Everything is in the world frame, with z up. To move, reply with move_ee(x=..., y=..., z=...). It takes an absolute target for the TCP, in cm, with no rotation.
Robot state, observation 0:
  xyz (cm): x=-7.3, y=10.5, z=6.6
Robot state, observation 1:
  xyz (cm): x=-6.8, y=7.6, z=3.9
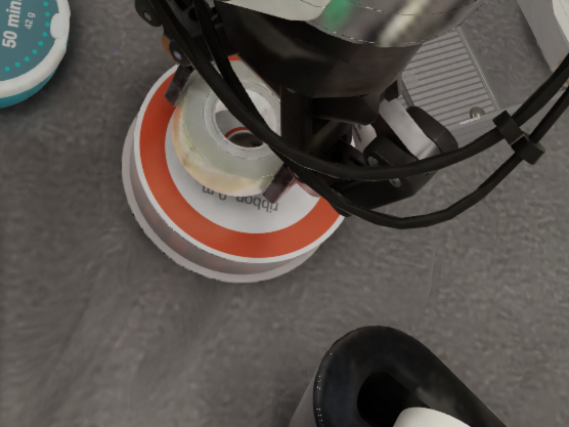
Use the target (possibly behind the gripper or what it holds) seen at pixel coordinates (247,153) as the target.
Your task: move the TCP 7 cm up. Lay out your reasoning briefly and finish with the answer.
Now at x=-6.8, y=7.6, z=3.9
Move by x=0.0, y=0.0, z=7.0
x: -6.8 + 0.0 = -6.8
y: 7.6 + 0.0 = 7.6
z: 3.9 + 7.0 = 10.9
So: move_ee(x=-6.8, y=7.6, z=10.9)
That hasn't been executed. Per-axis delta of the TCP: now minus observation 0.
x=0.5, y=-2.9, z=-2.7
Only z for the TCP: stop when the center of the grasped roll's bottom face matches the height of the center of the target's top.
move_ee(x=-6.8, y=7.6, z=2.7)
